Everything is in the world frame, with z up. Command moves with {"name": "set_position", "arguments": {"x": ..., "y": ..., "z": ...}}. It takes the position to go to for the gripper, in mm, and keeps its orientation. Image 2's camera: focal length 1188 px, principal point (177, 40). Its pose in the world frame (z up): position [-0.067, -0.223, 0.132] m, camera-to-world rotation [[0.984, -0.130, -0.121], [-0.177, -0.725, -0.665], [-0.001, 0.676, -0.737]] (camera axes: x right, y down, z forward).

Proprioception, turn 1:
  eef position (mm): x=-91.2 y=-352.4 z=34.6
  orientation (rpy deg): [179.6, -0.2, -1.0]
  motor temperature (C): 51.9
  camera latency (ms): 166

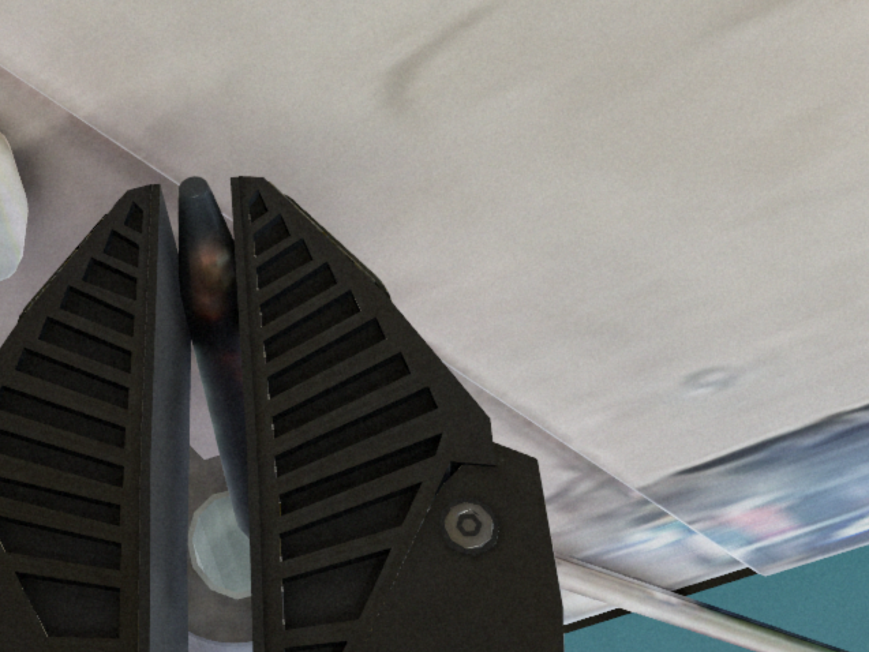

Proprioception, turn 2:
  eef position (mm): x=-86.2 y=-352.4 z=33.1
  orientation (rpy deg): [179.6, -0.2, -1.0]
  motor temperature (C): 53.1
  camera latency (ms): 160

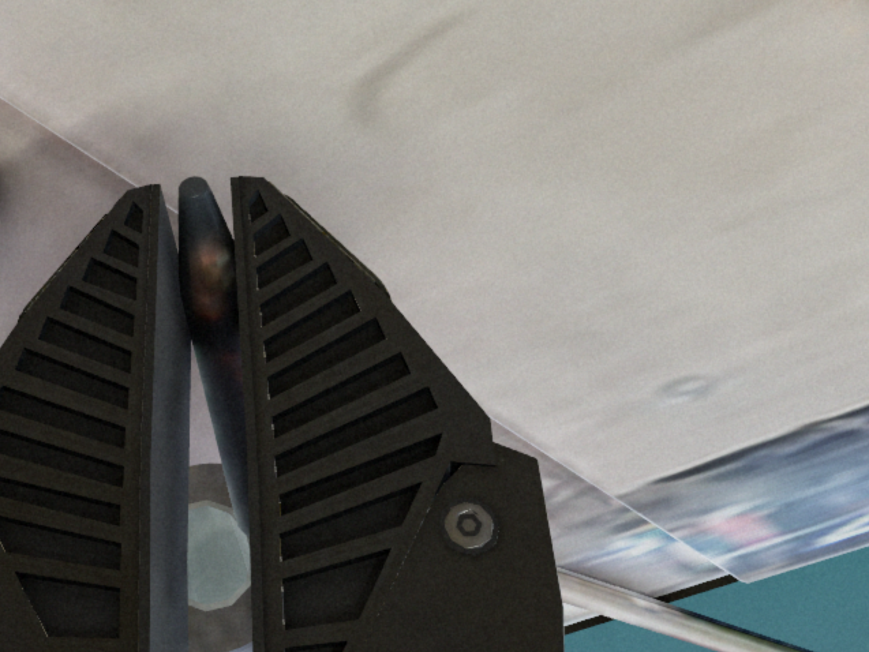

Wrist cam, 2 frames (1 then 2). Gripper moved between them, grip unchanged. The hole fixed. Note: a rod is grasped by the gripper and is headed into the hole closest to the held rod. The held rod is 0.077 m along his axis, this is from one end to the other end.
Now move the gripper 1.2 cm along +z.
{"name": "set_position", "arguments": {"x": -86.2, "y": -352.4, "z": 45.1}}
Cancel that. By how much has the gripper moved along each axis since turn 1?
x=5.0 y=0.0 z=-1.5
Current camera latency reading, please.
160 ms
